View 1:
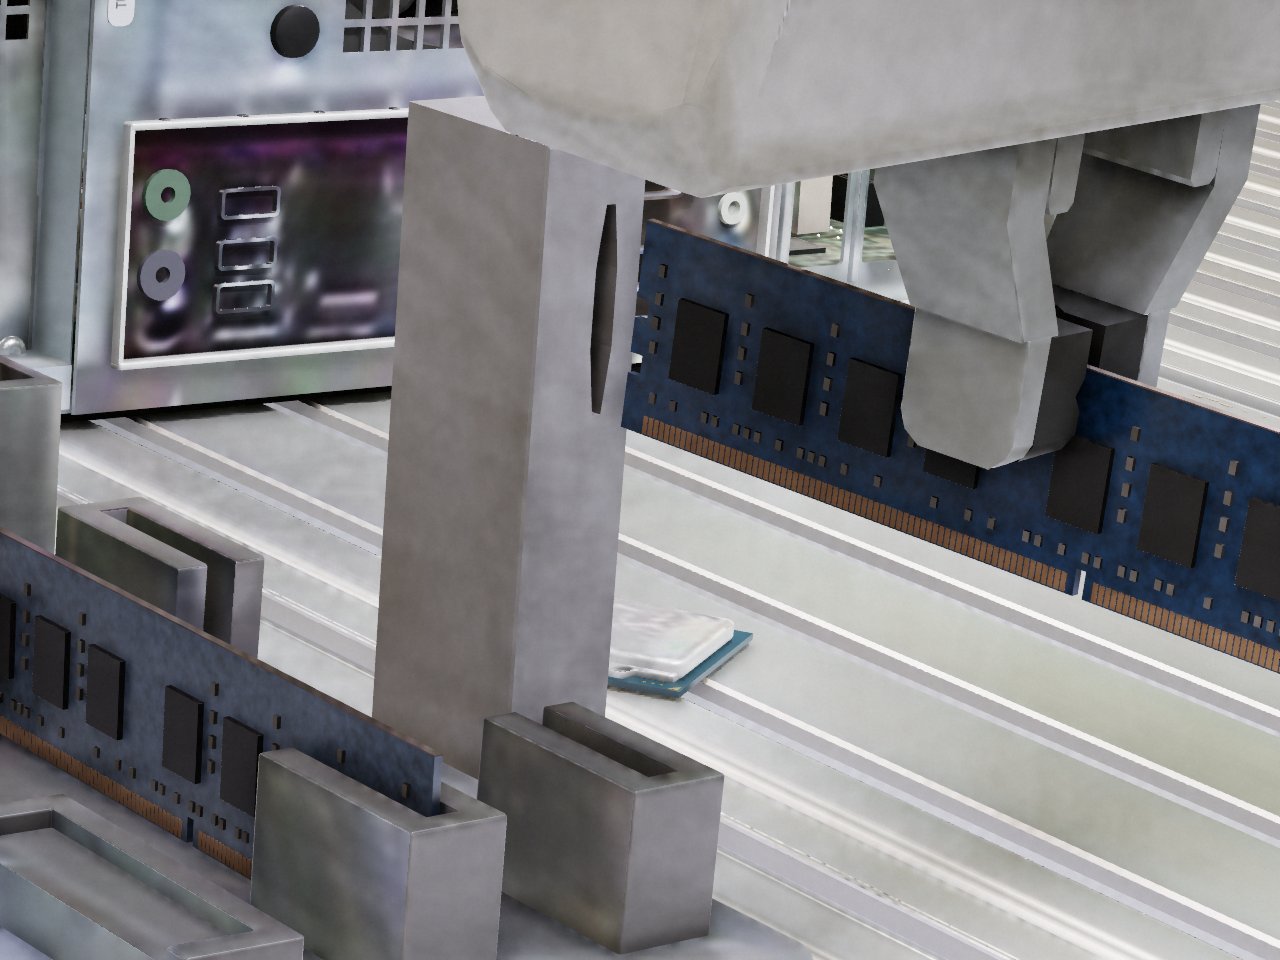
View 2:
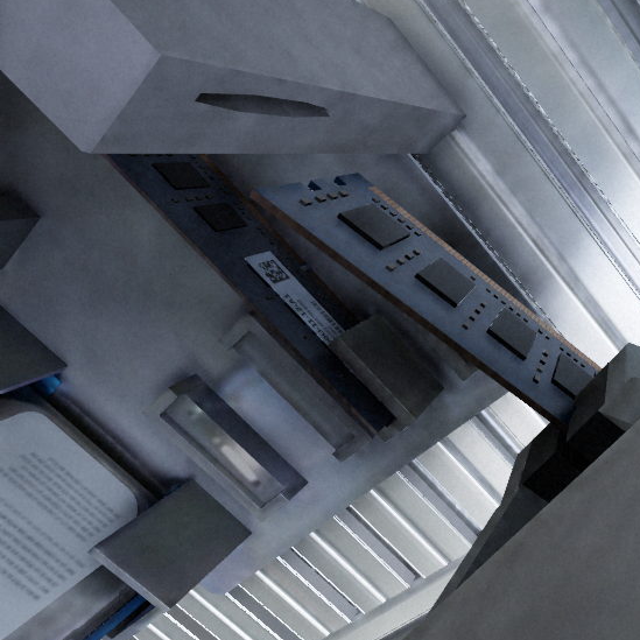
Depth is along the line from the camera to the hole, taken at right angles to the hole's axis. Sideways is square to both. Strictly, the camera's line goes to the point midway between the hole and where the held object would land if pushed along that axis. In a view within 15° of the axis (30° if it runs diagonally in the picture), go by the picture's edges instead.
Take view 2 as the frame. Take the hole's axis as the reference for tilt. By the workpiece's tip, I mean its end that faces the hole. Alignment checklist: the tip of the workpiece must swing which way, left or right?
right

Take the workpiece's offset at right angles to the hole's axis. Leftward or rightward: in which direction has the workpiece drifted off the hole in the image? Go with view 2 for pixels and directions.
Leftward

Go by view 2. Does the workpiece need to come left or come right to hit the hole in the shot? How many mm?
Right, 3.9 mm

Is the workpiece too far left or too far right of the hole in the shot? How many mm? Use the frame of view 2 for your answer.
Left, 3.9 mm
